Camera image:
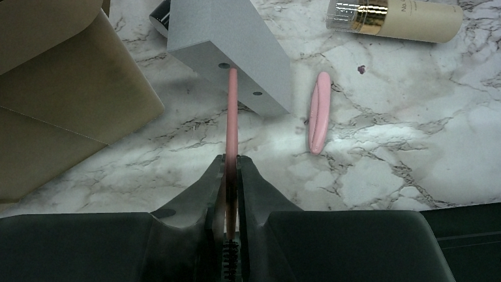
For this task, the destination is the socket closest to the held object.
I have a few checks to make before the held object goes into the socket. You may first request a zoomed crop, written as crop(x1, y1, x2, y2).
crop(180, 30, 280, 130)
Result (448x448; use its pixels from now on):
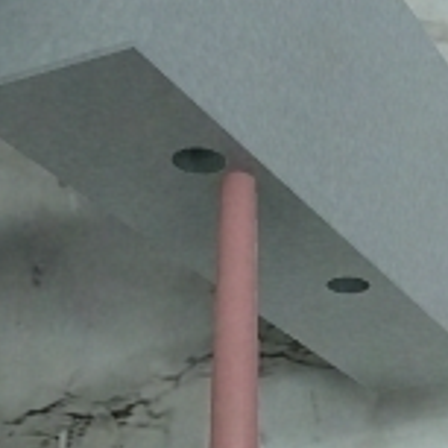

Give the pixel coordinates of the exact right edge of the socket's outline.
[227, 162]

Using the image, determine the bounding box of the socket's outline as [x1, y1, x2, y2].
[171, 147, 226, 174]

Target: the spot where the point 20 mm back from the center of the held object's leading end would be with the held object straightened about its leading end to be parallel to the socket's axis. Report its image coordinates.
[233, 320]

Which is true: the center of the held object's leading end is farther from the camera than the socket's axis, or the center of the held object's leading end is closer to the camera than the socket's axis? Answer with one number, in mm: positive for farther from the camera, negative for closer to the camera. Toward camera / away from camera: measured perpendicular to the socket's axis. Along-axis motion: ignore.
2

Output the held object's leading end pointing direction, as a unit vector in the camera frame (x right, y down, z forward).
[0.00, -0.97, 0.22]

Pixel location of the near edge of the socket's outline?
[199, 147]

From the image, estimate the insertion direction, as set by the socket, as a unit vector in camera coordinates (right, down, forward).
[0.01, -0.98, 0.21]

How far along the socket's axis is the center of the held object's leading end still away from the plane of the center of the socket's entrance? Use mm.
1 mm

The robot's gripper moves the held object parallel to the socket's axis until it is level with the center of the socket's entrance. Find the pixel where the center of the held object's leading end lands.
[238, 169]

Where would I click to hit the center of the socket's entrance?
[199, 161]

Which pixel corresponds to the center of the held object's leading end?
[237, 177]

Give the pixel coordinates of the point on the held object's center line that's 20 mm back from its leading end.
[235, 319]

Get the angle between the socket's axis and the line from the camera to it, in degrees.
63
